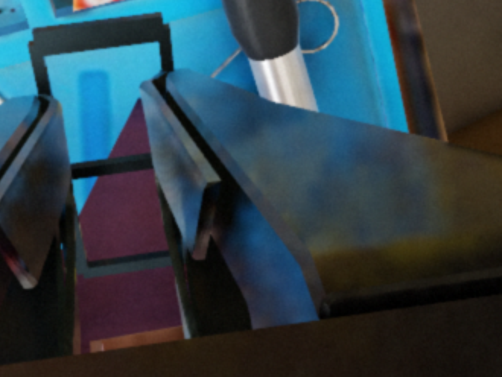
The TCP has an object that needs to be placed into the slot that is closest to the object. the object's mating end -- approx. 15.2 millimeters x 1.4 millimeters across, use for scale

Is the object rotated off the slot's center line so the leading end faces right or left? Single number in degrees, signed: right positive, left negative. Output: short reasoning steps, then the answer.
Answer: Leading end at (135, 267)
30 mm back along its center line: (102, 45)
If it were straight, that would be at (98, 46)
The difference has a component of 4.7 px right
At about 8.97 px/mm, that's 4.7 / 8.97 = 0.5 mm
Its rear end leans asin(0.5 / 30) = 1° that way, so its leading end points left
Final answer: -1

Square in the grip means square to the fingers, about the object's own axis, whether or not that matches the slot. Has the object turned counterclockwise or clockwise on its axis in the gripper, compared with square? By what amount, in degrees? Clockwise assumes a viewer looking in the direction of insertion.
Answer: 1° clockwise

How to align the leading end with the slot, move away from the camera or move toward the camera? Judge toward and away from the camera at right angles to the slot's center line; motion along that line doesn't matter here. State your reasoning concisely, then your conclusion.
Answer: Leading end at (135, 267), slot at (168, 336)
Gap along the axis ≈ 8.1 mm
Pushed straight in, it lands at (144, 321)
Its miss has a component of 19.2 px away from the camera
Scale that way ≈ 5.24 px/mm
Offset = 19.2 / 5.24 = 3.7 mm
Final answer: toward

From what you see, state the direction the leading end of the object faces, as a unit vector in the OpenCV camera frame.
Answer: [0.10, 0.93, 0.37]

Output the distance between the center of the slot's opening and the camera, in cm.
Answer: 14.0 cm

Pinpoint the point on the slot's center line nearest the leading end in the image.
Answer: (159, 281)
